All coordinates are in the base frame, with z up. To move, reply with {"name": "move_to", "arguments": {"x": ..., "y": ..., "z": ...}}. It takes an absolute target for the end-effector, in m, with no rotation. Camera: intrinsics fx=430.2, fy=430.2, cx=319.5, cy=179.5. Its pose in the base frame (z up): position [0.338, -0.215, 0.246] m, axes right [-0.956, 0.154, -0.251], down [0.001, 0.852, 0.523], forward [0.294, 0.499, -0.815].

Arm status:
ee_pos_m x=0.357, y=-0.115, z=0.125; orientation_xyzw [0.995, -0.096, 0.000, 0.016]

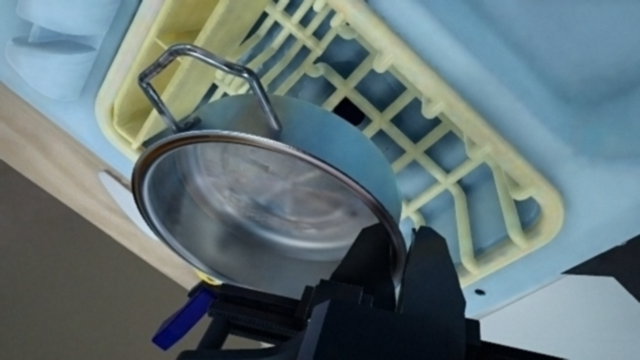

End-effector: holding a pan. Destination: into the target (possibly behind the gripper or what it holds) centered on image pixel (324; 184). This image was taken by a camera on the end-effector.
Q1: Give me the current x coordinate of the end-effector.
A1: 0.357 m
